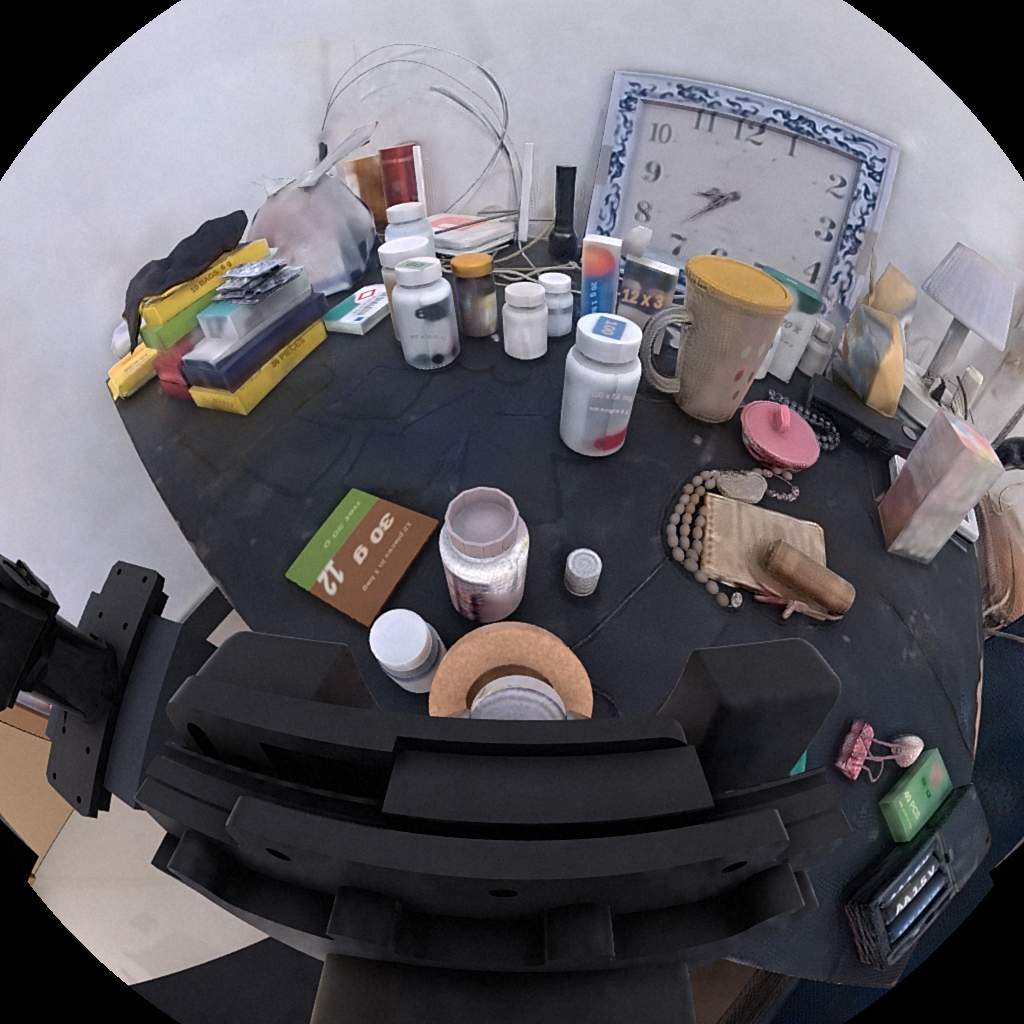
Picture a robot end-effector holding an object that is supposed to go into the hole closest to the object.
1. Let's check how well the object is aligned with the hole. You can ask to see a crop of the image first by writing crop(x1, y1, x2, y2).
crop(450, 580, 650, 780)
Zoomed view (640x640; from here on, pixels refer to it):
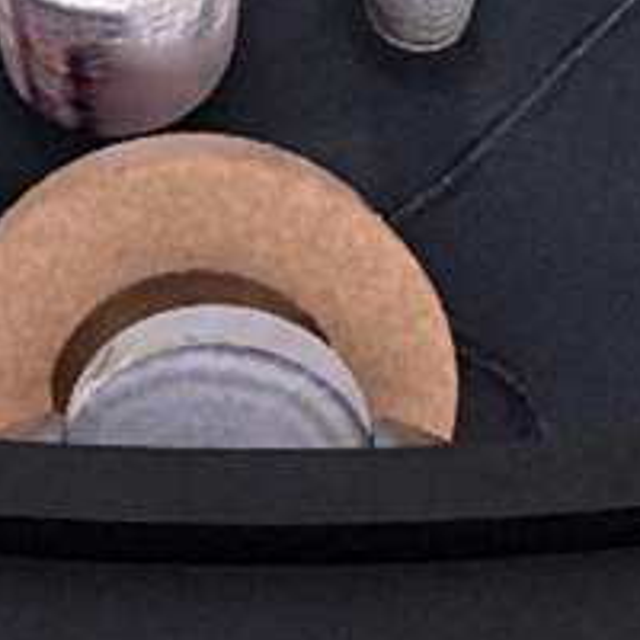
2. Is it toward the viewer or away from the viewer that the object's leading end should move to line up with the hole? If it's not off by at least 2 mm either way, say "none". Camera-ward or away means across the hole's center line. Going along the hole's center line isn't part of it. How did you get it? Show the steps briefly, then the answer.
Leading end at (218, 436), hole at (197, 410)
Gap along the axis ≈ 8.7 mm
Pushed straight in, it lands at (213, 411)
Its miss has a component of 4.2 px away from the viewer
Scale that way ≈ 7.01 px/mm
Offset = 4.2 / 7.01 = 0.6 mm
=> none
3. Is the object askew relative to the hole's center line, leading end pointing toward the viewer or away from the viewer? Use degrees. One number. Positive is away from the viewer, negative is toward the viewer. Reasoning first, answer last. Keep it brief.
If it were straight, the object would be seen about 22° from end-on
It's seen about 27° from end-on
Its tail end leans 27 - 22 = 5° away from the viewer, so its leading end points toward the viewer
=> -5
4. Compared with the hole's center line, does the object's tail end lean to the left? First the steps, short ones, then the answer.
Leading end at (218, 436)
10 mm back along its center line: (216, 473)
If it were straight, that would be at (224, 467)
The difference has a component of 8.9 px to the left
At about 8.66 px/mm, that's 8.9 / 8.66 = 1.0 mm
Its tail end leans asin(1.0 / 10) = 6° that way, so its leading end points to the right
=> yes
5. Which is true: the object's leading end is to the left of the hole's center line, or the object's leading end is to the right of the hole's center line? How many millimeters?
1.9 mm right
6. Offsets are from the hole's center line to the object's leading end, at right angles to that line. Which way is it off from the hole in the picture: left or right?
Right
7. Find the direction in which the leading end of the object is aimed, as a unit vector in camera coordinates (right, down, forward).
[0.03, 0.01, 1.00]
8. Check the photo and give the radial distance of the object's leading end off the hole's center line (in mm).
2.0
